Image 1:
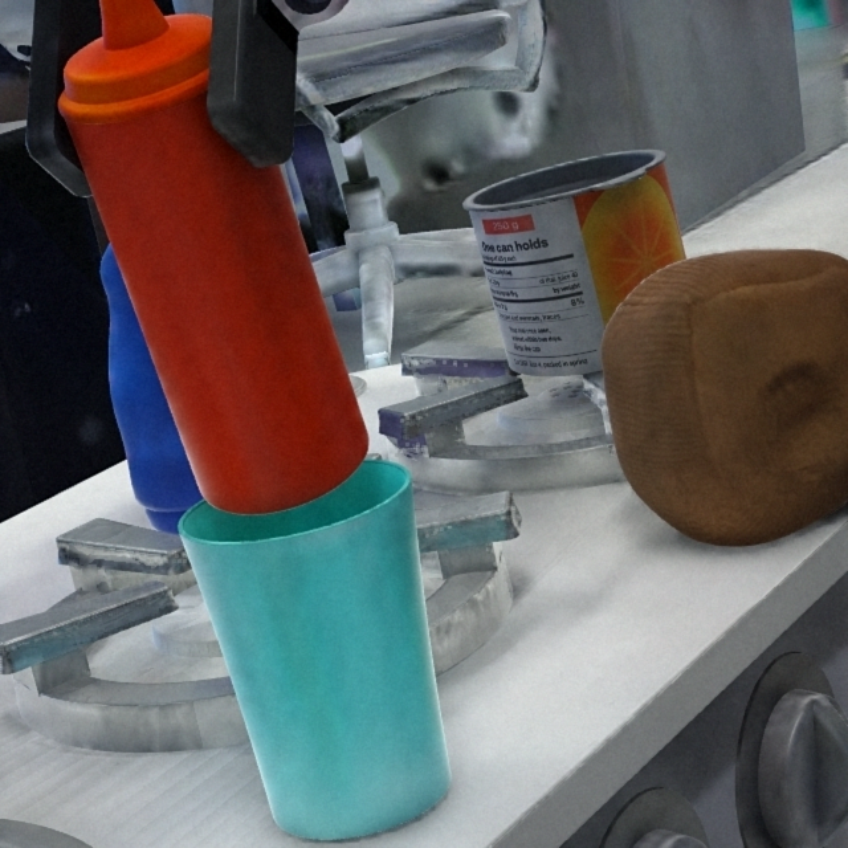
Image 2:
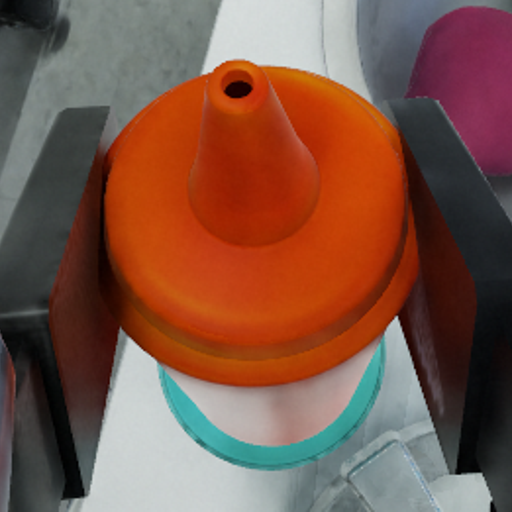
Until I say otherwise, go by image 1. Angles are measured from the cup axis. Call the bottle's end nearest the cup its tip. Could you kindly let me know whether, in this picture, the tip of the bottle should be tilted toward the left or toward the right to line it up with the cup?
The tip should be tilted toward the left.
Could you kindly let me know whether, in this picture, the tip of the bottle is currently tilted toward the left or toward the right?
The tip is tilted toward the right.
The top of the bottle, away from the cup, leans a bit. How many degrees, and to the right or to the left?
6° to the left
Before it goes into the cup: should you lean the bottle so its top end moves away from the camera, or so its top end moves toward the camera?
away
